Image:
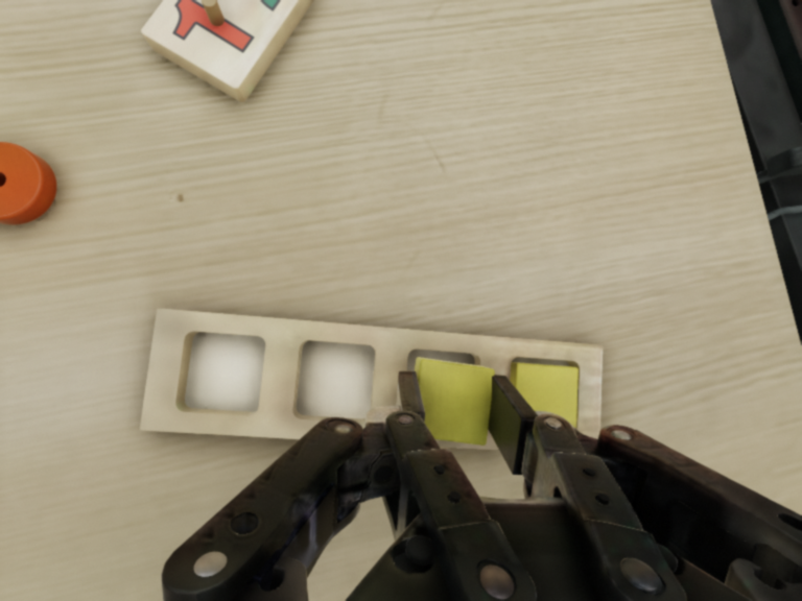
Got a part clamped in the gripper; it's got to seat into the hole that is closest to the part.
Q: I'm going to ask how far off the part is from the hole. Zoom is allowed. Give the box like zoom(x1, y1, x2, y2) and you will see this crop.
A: zoom(340, 280, 520, 460)
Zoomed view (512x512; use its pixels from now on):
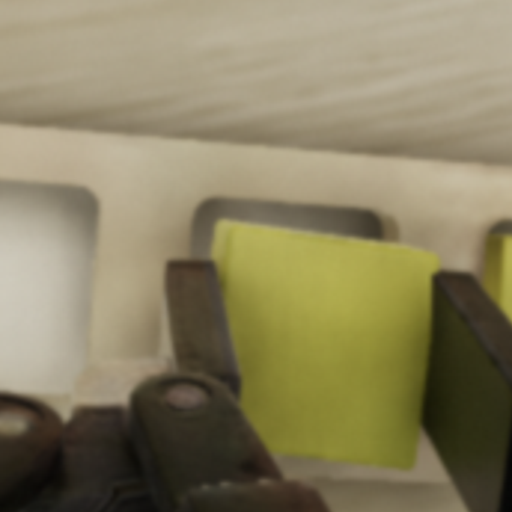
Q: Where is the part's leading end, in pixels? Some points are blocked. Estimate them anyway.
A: (299, 330)
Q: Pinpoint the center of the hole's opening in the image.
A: (290, 310)
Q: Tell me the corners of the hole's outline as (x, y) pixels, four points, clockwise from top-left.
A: (193, 194), (400, 211), (387, 426), (176, 413)
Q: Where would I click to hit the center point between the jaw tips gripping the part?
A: (310, 323)
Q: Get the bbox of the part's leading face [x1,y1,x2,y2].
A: [187, 218, 408, 443]
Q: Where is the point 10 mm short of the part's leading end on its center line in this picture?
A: (313, 341)
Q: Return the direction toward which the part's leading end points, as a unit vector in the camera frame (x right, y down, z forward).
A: [-0.09, 0.09, 0.99]
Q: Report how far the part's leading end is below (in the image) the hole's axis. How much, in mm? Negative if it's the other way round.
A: 1.1
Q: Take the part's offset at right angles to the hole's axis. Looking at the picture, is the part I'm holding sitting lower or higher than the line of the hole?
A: lower
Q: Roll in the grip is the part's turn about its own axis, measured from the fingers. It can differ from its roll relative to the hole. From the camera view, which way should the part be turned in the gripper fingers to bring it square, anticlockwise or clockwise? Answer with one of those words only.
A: anticlockwise
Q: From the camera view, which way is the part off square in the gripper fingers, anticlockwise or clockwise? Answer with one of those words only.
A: clockwise
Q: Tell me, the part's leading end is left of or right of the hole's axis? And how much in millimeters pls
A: 1.7 mm left
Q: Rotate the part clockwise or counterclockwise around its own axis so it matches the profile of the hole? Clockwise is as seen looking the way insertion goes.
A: Counterclockwise
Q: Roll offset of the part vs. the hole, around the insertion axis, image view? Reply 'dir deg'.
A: cw 3
